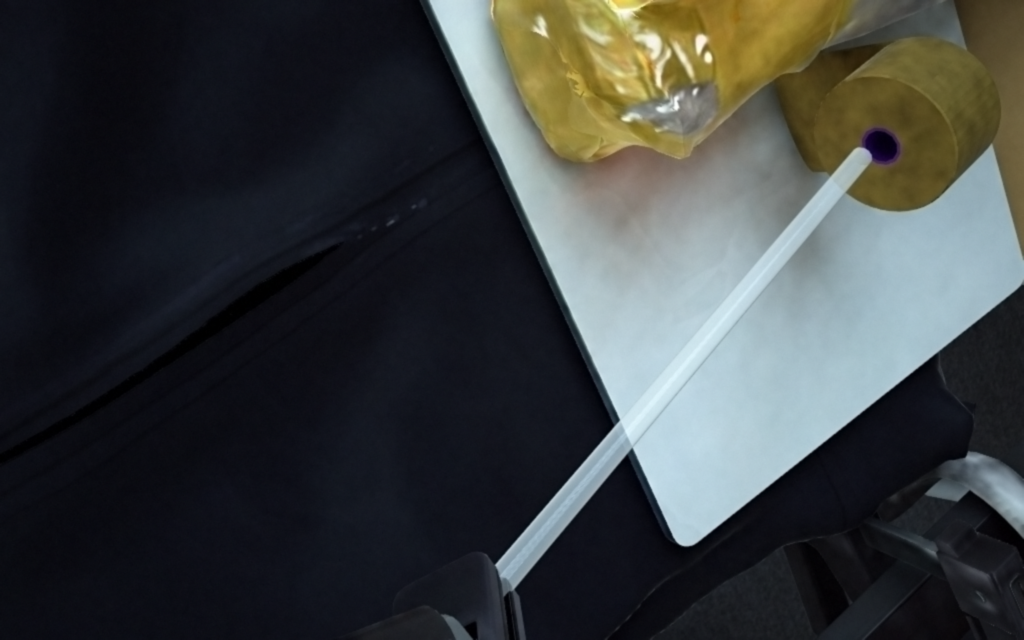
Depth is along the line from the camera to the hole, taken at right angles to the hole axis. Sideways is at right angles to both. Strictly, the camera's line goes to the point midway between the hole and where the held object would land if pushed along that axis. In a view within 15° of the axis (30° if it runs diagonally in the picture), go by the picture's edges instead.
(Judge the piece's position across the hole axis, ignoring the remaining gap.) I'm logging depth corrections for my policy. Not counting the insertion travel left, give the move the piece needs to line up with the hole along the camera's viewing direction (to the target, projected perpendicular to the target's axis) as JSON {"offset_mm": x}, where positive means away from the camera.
{"offset_mm": -2}
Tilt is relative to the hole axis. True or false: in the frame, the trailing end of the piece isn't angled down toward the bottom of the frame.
False
